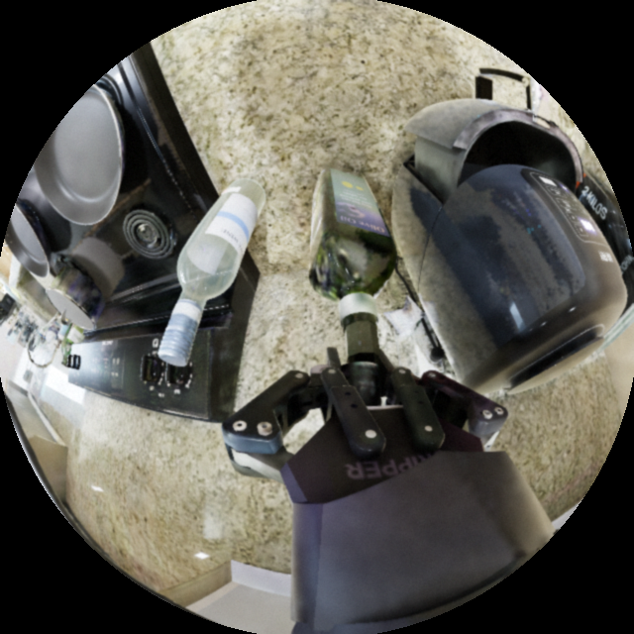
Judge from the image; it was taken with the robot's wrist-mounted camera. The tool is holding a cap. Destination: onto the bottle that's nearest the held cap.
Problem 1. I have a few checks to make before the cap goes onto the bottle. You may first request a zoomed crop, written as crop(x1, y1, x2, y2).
crop(310, 310, 410, 410)
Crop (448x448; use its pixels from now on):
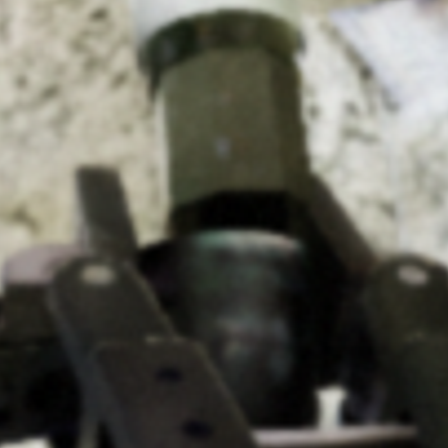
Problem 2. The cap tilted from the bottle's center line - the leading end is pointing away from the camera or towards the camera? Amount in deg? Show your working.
If it were straight, the cap would be seen about 69° from end-on
It's seen about 72° from end-on
Its tail end leans 72 - 69 = 3° away from the camera, so its leading end points towards the camera
=> Towards, 3°
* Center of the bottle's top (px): [239, 221]
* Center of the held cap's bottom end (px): [213, 264]
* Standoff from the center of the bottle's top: 7.2 mm
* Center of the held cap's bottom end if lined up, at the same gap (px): [242, 262]
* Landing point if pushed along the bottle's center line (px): [210, 223]
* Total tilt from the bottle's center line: 3°
